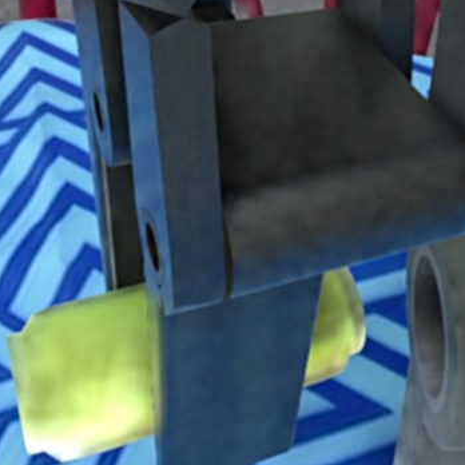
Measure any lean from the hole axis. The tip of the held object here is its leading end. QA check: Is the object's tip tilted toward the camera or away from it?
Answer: The tip is tilted 16° away from the camera.
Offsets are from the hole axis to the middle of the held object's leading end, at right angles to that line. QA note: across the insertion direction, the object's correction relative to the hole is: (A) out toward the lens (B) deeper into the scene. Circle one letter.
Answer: A
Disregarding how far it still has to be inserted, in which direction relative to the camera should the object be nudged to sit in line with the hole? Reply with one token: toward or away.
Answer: toward
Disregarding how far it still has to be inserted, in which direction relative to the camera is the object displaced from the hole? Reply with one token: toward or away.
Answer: away
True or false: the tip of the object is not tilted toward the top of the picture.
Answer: False
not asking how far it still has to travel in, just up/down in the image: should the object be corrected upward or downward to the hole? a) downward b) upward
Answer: a
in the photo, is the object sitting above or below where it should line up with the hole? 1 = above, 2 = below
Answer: 1
